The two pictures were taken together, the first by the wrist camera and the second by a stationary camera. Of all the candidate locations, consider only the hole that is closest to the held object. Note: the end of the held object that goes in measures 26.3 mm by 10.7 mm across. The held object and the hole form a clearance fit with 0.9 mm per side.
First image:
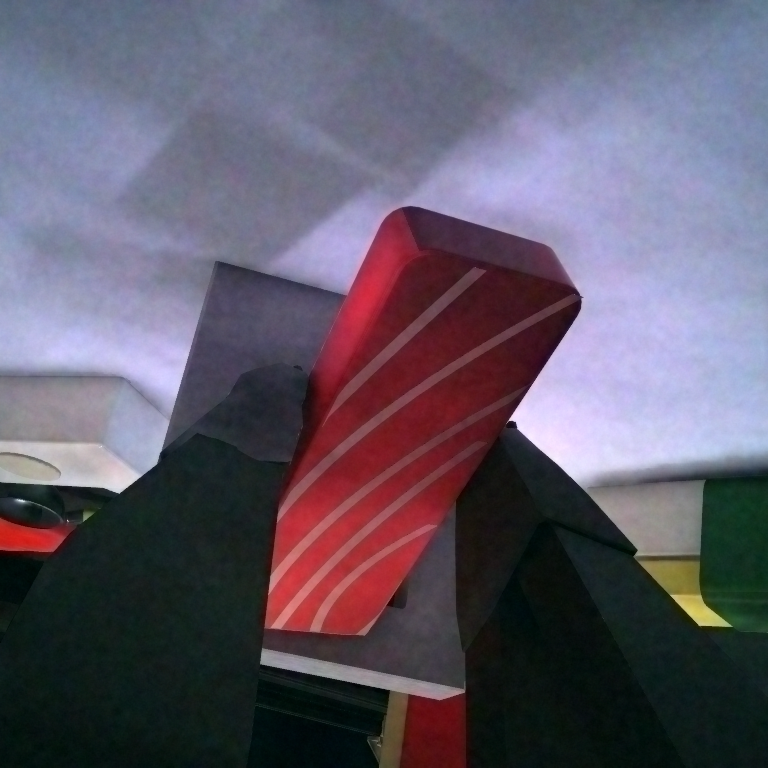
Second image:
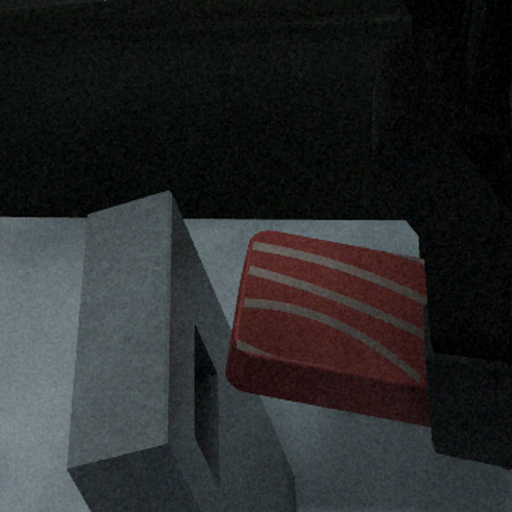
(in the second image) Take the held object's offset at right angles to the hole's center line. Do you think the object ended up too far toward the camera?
Yes

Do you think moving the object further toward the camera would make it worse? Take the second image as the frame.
Yes

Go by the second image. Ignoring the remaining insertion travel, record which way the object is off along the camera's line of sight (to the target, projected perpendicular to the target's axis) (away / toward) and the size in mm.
Toward, 1.4 mm

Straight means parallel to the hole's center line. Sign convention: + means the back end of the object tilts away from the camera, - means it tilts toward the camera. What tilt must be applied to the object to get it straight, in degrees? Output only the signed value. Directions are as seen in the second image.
-13

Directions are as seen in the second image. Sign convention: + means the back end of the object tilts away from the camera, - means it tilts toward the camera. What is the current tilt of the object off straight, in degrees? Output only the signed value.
+13

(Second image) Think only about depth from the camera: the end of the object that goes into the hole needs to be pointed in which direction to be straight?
Away from the camera

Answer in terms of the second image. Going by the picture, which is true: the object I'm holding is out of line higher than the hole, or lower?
higher

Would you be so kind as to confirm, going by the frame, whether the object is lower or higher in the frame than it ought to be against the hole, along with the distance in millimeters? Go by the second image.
Higher, 14.3 mm

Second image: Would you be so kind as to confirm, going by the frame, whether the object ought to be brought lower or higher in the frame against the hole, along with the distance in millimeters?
Lower, 14.3 mm

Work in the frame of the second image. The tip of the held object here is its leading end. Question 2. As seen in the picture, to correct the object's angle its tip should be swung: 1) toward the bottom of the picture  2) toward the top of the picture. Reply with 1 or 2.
1

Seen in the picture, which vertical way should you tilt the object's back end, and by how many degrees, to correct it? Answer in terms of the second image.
Up, 25°
